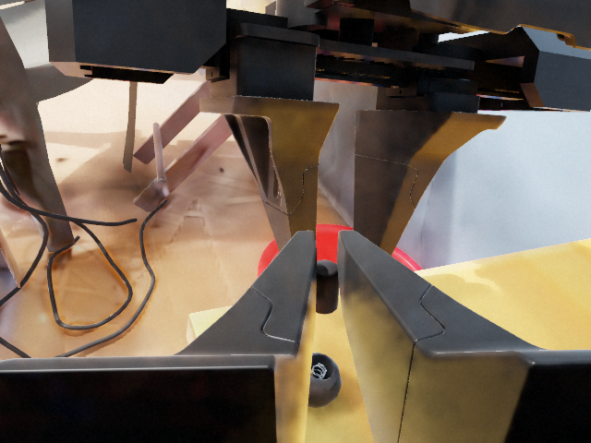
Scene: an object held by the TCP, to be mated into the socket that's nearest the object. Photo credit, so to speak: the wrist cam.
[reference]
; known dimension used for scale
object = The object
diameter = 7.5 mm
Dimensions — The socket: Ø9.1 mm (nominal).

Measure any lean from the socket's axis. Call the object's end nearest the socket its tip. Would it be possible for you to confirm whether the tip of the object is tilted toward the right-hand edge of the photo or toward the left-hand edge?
It is tilted toward the right-hand edge.
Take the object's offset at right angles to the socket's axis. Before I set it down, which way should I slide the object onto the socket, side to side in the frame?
Right
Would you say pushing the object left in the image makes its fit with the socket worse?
Yes
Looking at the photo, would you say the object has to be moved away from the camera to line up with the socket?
Yes
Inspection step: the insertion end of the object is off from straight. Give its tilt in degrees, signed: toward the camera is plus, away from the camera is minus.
3.5°
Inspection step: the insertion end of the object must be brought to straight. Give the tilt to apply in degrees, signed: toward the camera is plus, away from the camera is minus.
-3.5°
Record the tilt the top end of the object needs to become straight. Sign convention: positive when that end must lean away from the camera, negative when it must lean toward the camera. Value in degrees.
-3.5°
